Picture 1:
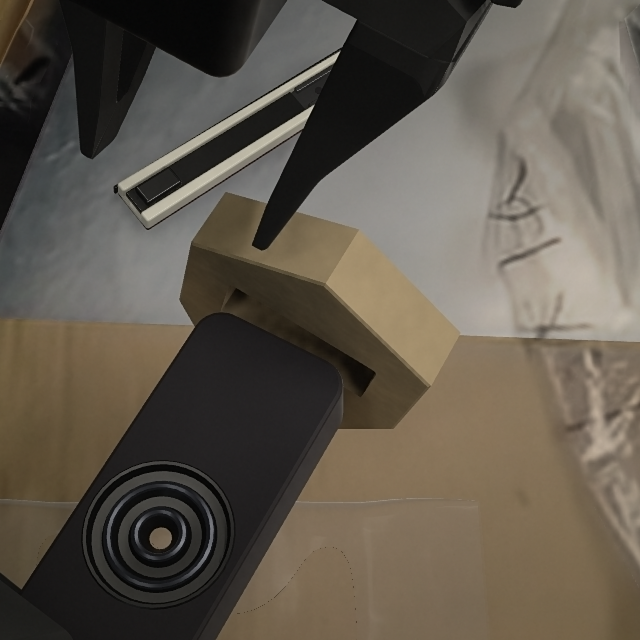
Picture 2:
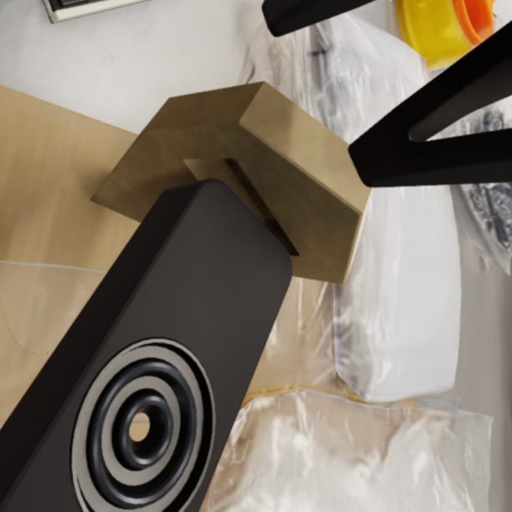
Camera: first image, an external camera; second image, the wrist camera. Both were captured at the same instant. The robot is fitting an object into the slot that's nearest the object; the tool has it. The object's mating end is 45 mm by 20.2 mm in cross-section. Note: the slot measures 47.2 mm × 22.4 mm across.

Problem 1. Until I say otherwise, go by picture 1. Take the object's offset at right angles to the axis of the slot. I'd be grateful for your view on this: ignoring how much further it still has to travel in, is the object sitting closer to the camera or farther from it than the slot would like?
closer
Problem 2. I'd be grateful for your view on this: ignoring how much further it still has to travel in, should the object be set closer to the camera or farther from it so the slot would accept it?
farther
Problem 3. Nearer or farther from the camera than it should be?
nearer
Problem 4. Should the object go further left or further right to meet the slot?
right
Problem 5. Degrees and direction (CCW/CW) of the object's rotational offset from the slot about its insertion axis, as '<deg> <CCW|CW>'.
11.8 CCW
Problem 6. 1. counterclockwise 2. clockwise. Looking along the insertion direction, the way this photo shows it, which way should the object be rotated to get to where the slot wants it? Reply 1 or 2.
2
